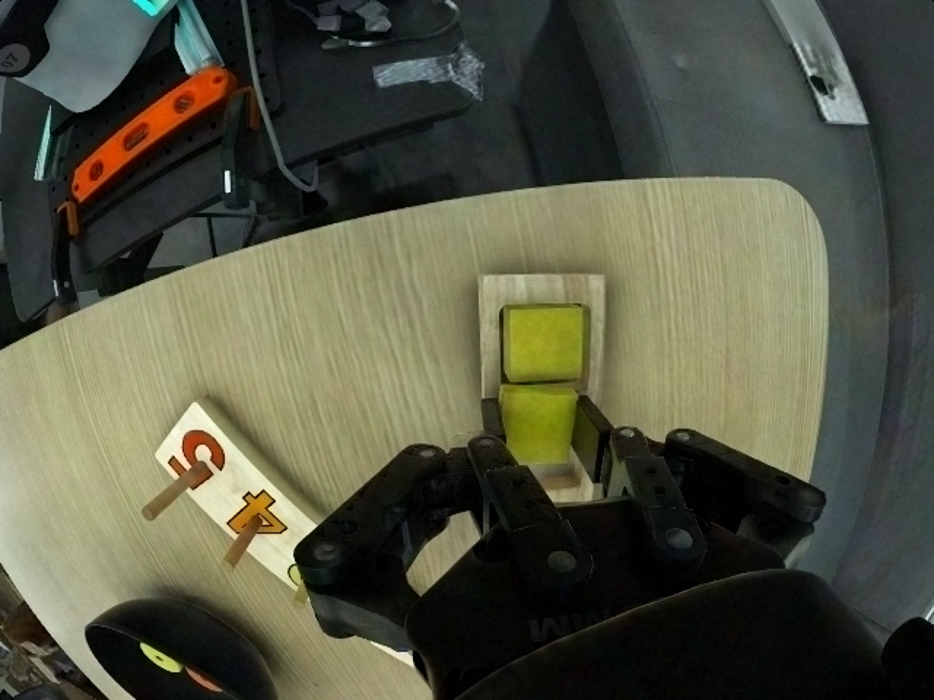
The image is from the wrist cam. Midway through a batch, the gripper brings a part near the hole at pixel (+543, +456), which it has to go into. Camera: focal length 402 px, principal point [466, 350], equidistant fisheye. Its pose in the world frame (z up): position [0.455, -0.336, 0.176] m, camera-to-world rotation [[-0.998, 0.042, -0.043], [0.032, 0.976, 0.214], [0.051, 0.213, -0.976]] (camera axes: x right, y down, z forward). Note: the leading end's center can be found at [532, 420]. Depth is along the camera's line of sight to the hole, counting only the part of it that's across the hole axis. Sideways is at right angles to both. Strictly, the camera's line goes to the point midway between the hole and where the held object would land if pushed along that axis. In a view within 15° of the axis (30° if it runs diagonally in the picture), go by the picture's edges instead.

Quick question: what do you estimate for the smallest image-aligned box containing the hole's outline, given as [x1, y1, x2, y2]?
[501, 414, 587, 494]

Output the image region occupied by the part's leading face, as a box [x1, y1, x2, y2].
[493, 383, 572, 453]

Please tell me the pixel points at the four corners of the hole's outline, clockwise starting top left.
[501, 420], [587, 414], [581, 487], [501, 494]

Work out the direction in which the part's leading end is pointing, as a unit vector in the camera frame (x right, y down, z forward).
[-0.03, -0.21, 0.98]

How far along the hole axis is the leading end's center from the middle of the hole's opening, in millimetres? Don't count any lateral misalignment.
4 mm

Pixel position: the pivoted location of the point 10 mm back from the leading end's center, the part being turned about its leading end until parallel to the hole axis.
[537, 429]

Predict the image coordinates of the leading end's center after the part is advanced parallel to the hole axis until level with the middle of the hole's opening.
[530, 416]

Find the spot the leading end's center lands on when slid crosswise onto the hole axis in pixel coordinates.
[545, 460]

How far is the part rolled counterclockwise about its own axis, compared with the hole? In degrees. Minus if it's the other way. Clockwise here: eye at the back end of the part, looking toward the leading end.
-6

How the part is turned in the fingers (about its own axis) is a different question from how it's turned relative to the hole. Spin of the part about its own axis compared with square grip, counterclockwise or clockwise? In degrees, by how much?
clockwise, 6°

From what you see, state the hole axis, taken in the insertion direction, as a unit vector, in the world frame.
[0.00, 0.00, -1.00]

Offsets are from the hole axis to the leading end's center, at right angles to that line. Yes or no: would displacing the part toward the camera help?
No

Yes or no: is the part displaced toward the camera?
Yes

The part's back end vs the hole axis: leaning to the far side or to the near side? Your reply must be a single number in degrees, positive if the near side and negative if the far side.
1

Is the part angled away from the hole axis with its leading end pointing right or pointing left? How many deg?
right, 1°

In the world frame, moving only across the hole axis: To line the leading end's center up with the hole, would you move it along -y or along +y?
+y
